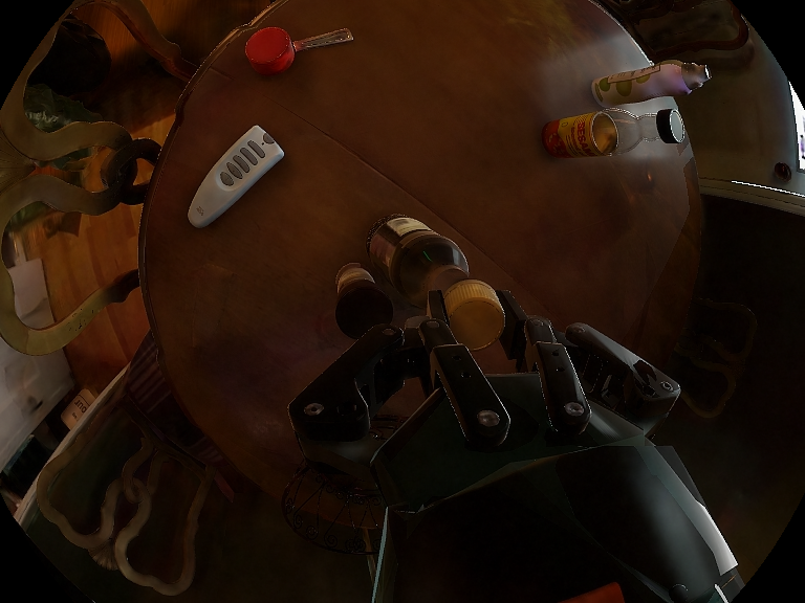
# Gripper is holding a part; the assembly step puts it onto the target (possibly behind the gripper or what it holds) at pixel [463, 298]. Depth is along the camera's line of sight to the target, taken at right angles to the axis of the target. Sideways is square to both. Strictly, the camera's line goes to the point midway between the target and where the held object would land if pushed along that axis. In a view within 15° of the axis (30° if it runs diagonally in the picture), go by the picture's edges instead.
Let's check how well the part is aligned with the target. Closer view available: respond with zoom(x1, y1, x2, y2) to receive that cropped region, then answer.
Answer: zoom(390, 260, 500, 370)
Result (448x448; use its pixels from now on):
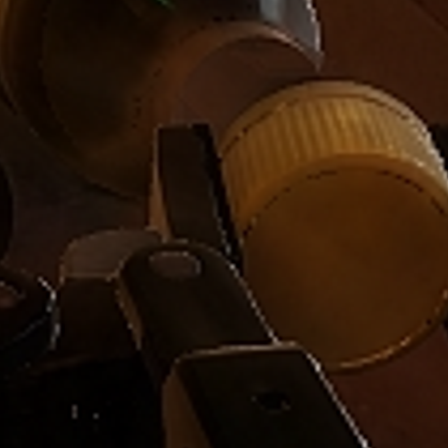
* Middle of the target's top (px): (299, 158)
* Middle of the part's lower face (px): (321, 195)
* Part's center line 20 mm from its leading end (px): (345, 274)
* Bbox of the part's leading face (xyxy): [201, 81, 440, 299]
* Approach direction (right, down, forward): [-0.22, -0.33, 0.92]
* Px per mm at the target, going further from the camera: 6.2
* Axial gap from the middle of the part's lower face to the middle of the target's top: 6 mm
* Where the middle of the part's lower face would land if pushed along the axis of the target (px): (304, 181)
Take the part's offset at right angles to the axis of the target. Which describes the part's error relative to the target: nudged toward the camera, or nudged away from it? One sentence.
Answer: It's nudged away from the camera.
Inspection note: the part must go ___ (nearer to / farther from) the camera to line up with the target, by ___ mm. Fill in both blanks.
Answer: Nearer to, 3 mm
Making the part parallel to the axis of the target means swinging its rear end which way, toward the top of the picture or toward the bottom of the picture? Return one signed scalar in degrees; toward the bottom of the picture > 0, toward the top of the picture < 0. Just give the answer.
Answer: -16
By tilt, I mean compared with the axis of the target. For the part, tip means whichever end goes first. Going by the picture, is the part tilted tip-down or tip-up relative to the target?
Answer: tip-up
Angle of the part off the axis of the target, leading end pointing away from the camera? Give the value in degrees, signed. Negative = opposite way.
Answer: 7
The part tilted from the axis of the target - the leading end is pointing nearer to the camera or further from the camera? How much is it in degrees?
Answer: Further, 7 degrees
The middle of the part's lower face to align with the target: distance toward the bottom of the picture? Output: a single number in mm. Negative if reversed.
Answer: -2
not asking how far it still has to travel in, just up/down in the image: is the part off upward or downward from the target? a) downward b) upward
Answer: a
